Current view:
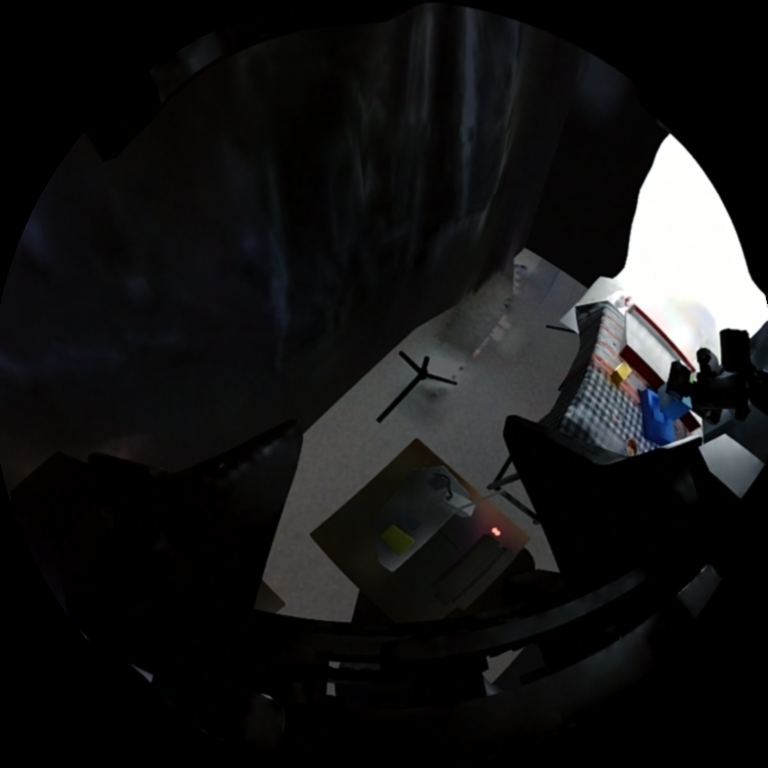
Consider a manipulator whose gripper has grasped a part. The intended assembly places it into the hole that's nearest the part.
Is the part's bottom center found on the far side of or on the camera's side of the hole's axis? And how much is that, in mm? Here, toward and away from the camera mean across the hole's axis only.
Unclear from this view: probably between 13 mm to the camera's side and 10 mm to the far side. A closer look or another angle would help.
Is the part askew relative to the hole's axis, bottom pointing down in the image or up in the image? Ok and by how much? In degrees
down, 3°
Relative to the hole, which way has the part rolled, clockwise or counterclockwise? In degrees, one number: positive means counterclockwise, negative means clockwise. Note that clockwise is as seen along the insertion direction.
-7
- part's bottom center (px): (666, 405)
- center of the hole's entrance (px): (660, 410)
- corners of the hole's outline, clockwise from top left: (650, 394), (664, 402), (668, 426), (654, 418)
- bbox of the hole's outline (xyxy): [650, 394, 668, 426]
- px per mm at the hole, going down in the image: 0.4
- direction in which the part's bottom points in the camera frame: [0.02, 0.53, 0.85]
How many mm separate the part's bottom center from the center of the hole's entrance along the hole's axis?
Hard to tell at this size: about 0 to 42 mm. A closer look would help.
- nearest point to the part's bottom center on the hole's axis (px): (667, 405)
